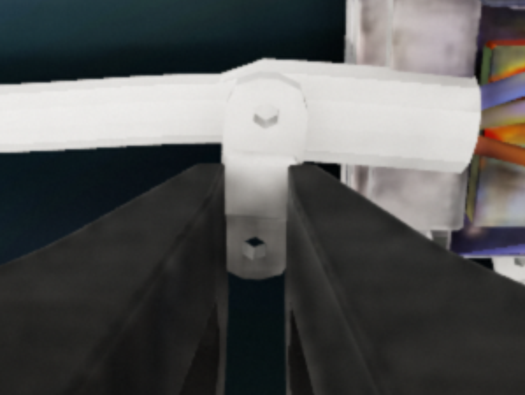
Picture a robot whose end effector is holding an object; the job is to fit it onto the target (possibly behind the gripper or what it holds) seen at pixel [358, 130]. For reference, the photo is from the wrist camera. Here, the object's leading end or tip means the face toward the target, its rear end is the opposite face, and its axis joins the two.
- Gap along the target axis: 10 mm
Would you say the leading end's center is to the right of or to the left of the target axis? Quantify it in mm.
Left, 11 mm
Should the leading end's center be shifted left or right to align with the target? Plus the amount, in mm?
Right, 11 mm
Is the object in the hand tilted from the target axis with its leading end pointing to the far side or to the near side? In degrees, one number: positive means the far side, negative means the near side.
1.2
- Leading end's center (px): (260, 173)
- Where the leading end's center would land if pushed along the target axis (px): (261, 140)
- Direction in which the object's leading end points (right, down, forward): [0.02, -0.38, 0.93]
